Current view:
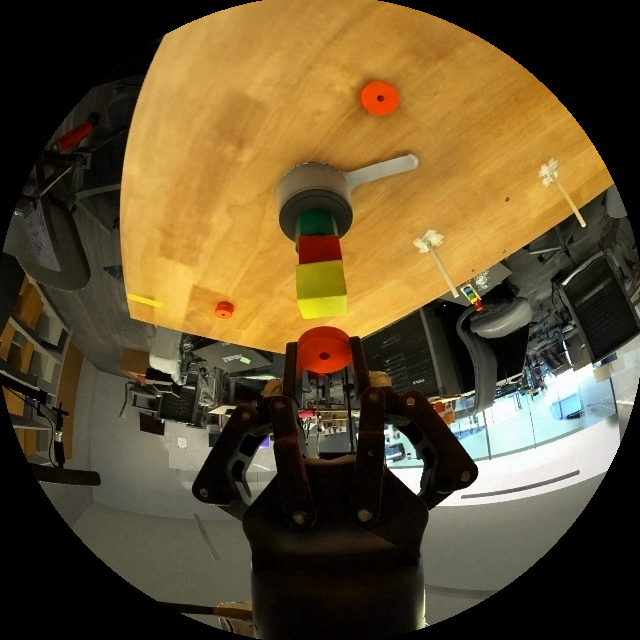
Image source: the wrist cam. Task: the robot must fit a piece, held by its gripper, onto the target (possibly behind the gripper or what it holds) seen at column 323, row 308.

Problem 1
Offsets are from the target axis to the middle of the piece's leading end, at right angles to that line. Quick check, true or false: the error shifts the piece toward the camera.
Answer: False
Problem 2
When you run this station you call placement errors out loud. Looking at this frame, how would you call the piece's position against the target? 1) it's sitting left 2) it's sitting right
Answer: 1
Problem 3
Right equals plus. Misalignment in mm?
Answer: -2 mm
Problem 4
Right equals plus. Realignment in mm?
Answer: 2 mm
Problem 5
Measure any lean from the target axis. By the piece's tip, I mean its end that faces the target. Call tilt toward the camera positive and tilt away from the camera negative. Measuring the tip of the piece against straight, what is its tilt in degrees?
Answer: -21°
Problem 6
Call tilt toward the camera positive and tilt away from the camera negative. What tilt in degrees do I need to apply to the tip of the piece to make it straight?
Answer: +21°
